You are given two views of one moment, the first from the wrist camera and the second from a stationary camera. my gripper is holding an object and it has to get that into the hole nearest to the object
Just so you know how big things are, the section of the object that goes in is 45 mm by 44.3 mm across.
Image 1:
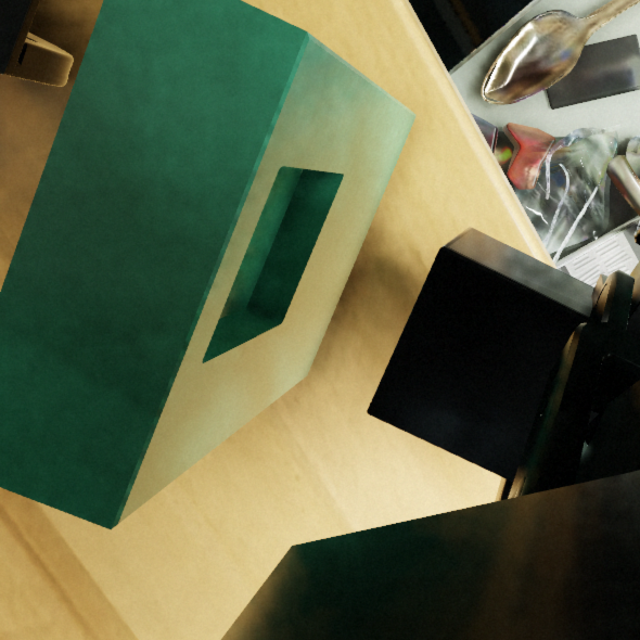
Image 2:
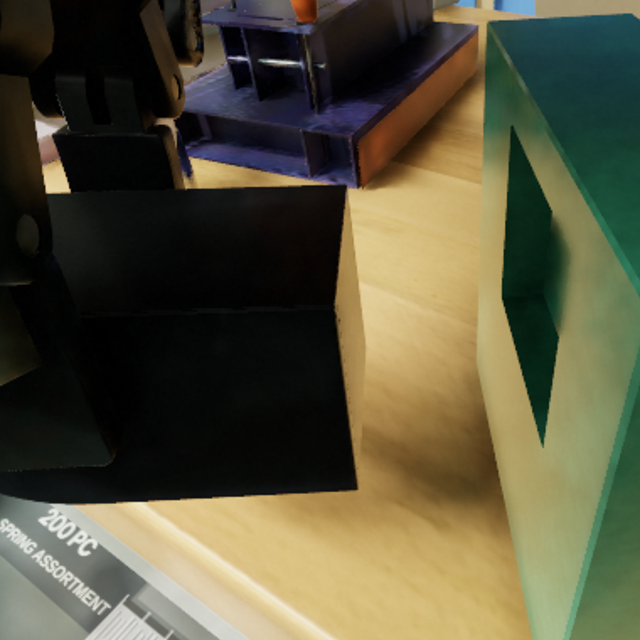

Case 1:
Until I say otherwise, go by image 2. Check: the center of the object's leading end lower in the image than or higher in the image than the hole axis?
lower

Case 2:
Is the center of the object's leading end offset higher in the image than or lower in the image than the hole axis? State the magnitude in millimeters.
lower, 7.1 mm

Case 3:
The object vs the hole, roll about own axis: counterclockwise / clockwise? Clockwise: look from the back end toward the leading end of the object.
counterclockwise

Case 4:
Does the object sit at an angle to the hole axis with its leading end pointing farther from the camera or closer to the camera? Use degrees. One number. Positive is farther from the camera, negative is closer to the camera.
-1

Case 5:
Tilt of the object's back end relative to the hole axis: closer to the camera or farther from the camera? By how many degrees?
farther, 1°

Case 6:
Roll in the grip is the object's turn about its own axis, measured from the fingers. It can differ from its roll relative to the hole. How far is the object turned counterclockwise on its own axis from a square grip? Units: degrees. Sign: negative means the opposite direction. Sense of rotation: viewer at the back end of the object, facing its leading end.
-1

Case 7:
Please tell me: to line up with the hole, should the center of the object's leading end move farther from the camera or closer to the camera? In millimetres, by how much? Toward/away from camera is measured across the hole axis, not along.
closer, 6.3 mm
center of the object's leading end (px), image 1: (420, 309)
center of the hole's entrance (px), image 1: (281, 257)
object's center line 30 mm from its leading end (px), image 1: (524, 358)
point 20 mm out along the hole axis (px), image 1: (359, 291)
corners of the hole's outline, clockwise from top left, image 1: (280, 165), (344, 174), (282, 323), (200, 364)
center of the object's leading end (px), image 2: (354, 330)
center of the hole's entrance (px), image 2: (526, 281)
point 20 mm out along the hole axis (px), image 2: (424, 289)
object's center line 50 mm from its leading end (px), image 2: (104, 345)
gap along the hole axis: 34.4 mm
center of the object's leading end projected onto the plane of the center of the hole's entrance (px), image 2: (523, 317)
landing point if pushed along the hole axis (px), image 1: (295, 254)

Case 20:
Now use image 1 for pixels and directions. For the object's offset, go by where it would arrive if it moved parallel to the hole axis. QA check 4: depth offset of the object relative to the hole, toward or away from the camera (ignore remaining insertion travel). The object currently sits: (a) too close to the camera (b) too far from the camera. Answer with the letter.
b

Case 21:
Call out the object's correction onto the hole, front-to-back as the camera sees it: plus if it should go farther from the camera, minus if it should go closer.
-9.3 mm
